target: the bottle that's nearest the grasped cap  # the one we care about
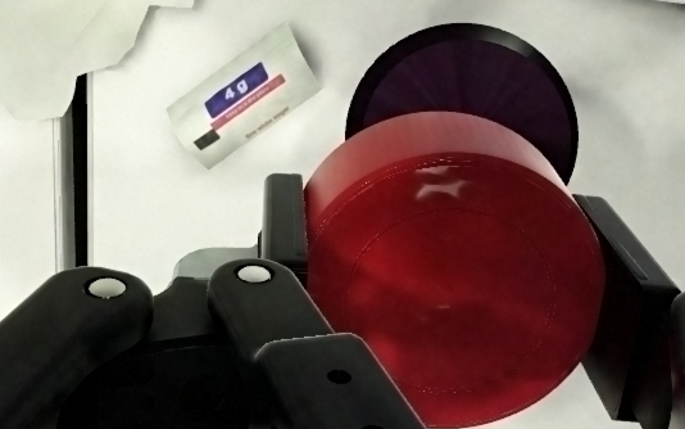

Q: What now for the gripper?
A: Swing the grasped cap's rear end 4.9 deg left and 15.4 deg up in the image, pivoting on its leading end. Shift the grasped cap 8.1 mm right and 15.6 mm up in the image. Then guide it straight on.

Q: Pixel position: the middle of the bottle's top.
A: (464, 142)

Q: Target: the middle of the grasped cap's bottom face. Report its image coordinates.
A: (430, 243)

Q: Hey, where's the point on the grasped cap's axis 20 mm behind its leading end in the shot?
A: (447, 301)

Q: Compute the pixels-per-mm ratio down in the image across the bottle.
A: 4.9

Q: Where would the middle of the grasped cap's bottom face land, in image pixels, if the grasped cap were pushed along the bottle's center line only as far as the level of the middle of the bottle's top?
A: (423, 217)

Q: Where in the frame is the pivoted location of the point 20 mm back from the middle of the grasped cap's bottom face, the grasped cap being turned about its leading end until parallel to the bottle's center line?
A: (437, 268)

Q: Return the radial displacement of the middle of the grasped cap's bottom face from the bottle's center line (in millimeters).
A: 17.6 mm
